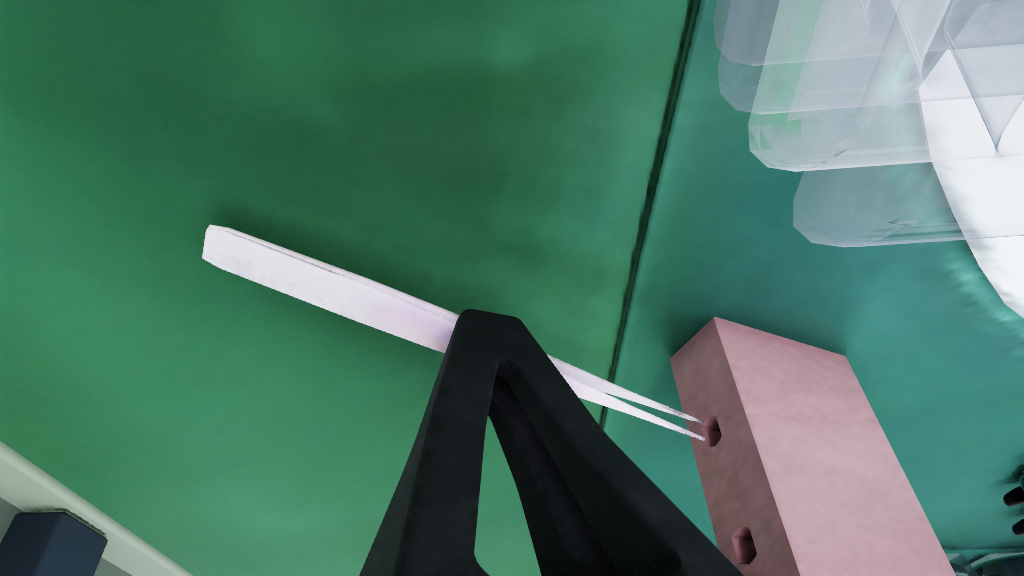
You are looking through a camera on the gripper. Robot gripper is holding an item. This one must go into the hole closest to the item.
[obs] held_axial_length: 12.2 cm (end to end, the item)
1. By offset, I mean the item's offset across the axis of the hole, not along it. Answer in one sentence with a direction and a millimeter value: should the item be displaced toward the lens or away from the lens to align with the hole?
It should be displaced 0.6 mm toward the lens.
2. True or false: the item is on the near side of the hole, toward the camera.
False
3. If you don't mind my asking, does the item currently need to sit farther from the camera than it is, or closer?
closer
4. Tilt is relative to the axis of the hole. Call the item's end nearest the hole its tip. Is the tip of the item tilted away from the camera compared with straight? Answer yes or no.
no
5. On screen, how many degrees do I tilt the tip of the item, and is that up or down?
7°, up
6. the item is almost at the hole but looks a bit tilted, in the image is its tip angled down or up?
its tip is angled down.
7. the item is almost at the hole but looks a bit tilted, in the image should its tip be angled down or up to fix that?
its tip should be angled up.
